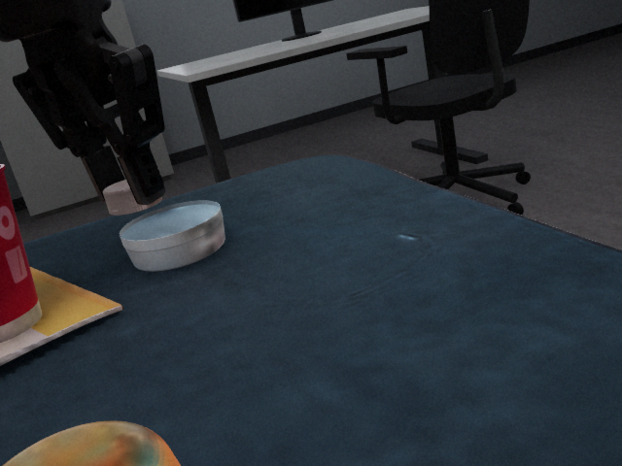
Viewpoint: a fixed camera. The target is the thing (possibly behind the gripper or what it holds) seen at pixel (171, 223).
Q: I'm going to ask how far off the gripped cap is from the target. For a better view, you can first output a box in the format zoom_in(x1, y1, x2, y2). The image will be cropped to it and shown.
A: zoom_in(30, 100, 290, 360)
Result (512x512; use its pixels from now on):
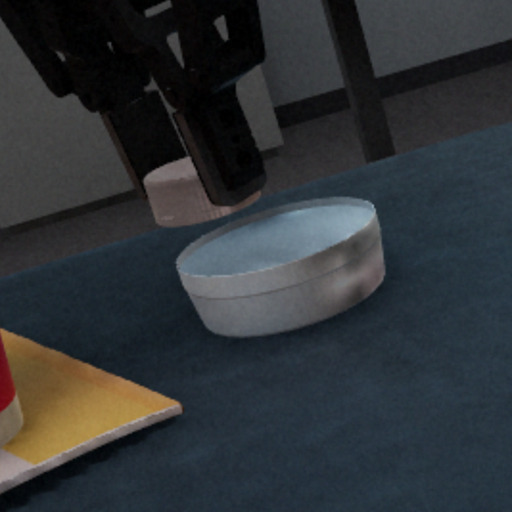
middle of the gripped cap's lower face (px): (209, 207)
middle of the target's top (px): (279, 242)
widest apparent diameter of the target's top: 203 px
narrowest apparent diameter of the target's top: 57 px
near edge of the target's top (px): (290, 271)
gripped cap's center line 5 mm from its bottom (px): (205, 195)
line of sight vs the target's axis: 73°
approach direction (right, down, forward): [0.21, 0.91, 0.36]
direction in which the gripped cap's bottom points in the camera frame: [0.20, 0.92, 0.34]

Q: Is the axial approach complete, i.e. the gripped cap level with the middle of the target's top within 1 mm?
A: no
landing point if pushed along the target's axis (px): (228, 266)
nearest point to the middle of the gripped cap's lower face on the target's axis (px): (261, 185)
